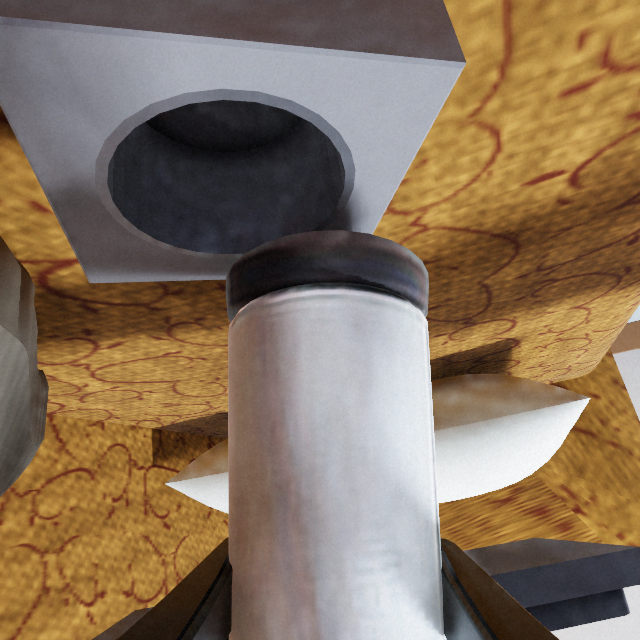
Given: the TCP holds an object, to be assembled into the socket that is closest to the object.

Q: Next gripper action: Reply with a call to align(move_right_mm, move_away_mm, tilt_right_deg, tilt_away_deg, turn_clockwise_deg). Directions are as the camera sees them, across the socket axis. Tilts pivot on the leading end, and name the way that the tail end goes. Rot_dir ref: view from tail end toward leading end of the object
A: align(-18.0, -16.8, 7, 5, 0)

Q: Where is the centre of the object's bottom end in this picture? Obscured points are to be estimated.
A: (327, 292)

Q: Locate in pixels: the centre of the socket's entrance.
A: (232, 194)

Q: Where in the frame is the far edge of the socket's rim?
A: (248, 253)

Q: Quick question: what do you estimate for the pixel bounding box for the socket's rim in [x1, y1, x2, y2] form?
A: [107, 100, 344, 254]

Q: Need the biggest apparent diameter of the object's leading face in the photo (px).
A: 203 px

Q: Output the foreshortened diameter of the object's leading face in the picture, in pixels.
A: 105 px

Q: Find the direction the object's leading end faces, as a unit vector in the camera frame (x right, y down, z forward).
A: [-0.02, -0.89, 0.46]

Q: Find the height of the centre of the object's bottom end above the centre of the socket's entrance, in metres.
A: 0.0178 m

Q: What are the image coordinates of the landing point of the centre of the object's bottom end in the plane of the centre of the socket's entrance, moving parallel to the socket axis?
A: (316, 228)
